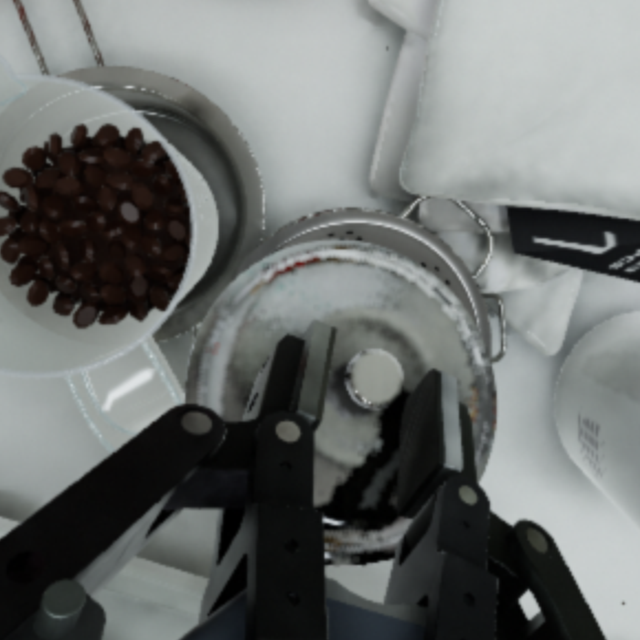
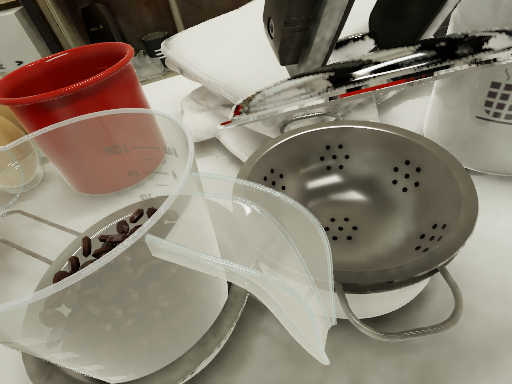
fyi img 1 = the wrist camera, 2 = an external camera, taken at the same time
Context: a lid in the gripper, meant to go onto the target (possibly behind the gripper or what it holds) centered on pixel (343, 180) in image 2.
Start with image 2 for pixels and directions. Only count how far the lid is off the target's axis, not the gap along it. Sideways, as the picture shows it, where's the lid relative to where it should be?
Too far right

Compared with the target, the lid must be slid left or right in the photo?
Left

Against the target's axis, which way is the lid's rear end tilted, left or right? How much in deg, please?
Left, 12 degrees

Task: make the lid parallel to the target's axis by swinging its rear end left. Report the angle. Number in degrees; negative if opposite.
-12

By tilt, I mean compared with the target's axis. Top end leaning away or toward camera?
away

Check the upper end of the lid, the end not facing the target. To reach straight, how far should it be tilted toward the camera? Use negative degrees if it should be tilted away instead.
28°

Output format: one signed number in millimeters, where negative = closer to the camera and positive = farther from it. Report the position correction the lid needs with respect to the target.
3.1
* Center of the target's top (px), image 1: (356, 348)
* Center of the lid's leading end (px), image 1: (355, 390)
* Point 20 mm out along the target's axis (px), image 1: (357, 360)
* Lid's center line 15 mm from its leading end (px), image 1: (373, 379)
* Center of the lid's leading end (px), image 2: (358, 97)
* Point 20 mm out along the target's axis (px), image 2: (345, 142)
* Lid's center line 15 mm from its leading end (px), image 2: (351, 50)
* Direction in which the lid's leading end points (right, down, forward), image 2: [0.22, 0.95, 0.21]
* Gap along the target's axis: 40.7 mm
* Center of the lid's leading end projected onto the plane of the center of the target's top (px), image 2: (351, 185)
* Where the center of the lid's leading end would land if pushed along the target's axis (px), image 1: (353, 361)

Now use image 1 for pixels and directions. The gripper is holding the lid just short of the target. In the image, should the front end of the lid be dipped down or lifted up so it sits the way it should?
up

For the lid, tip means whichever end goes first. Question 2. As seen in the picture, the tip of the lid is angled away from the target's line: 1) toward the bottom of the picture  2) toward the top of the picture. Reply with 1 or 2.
1
